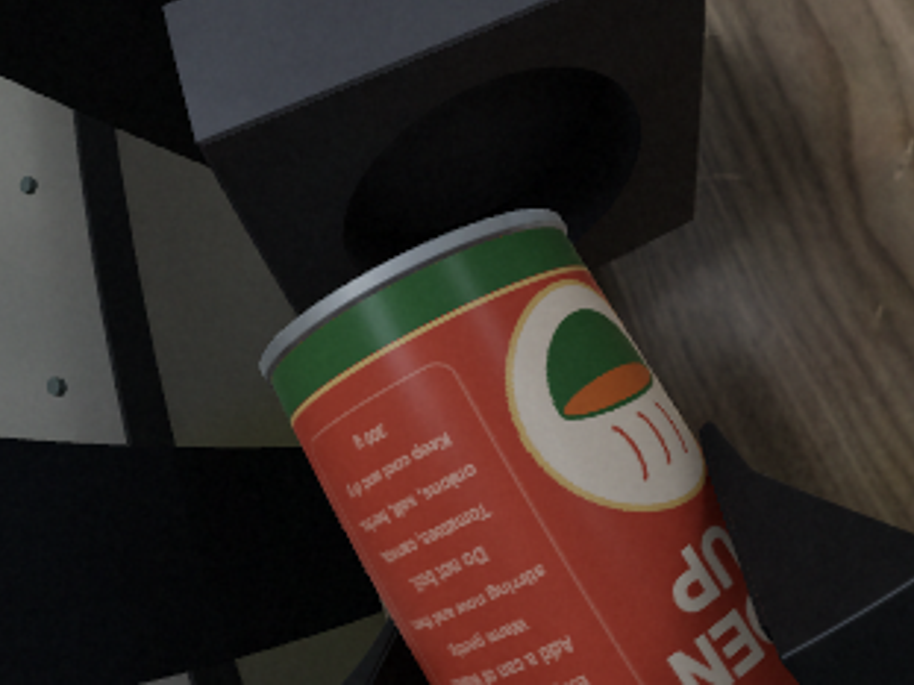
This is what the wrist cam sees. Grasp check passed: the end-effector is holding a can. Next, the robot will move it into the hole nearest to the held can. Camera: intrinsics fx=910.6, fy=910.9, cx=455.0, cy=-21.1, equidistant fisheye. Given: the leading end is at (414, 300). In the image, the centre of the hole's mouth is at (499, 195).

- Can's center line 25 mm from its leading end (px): (474, 408)
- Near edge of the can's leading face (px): (381, 263)
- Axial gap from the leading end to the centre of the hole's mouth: 12 mm
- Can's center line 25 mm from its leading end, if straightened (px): (463, 402)
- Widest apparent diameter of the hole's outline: 328 px
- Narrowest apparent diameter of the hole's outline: 190 px
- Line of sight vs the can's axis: 76 degrees
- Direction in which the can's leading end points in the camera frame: [-0.47, -0.73, 0.50]
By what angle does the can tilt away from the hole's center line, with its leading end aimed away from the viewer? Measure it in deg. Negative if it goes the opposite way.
-18
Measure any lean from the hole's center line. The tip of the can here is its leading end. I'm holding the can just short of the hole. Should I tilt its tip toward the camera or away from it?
Away from the camera.
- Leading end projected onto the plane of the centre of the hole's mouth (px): (392, 255)
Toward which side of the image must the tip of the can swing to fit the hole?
Right
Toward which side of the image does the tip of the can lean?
Left
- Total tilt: 18 degrees
